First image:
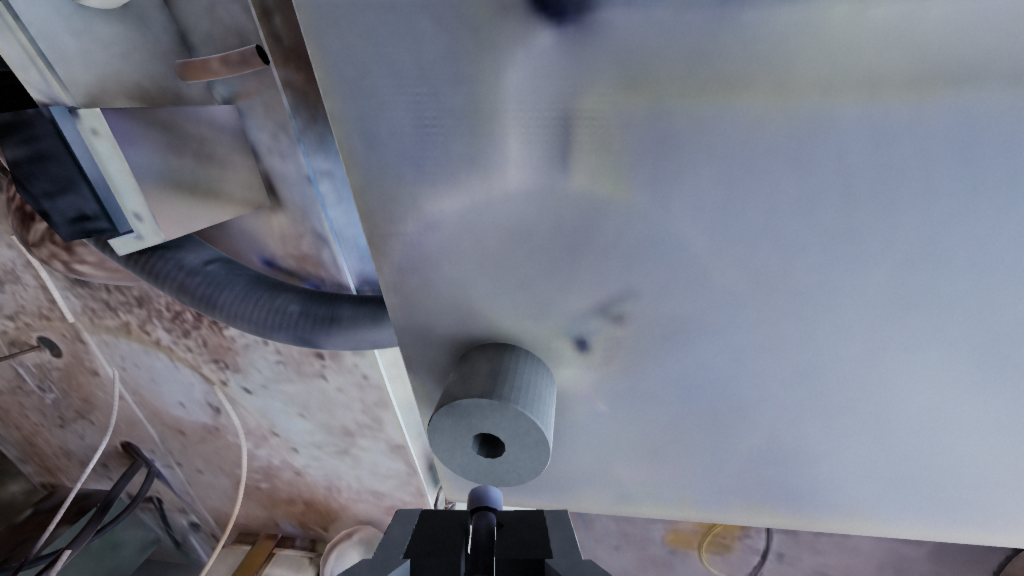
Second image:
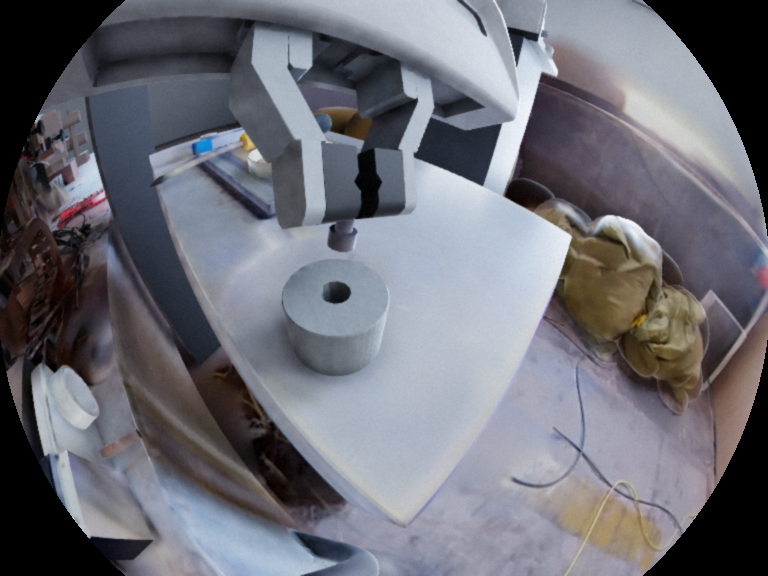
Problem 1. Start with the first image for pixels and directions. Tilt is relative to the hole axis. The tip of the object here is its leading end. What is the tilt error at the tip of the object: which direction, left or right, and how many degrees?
Left, 9°
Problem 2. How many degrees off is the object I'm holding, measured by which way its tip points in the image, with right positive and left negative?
-9°
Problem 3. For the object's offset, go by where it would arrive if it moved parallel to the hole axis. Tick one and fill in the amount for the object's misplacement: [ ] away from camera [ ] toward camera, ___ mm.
Toward camera, 2.8 mm
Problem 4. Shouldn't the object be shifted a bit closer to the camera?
No
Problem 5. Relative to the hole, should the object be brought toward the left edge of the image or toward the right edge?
It should be brought toward the left edge.
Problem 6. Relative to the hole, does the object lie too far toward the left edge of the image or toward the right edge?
It lies too far toward the right edge.
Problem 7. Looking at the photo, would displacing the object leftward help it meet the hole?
Yes
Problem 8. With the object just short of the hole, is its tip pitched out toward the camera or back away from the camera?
Back away from the camera
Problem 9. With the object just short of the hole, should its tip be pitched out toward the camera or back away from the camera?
Out toward the camera
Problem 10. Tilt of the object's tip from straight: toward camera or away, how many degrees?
Away, 3°
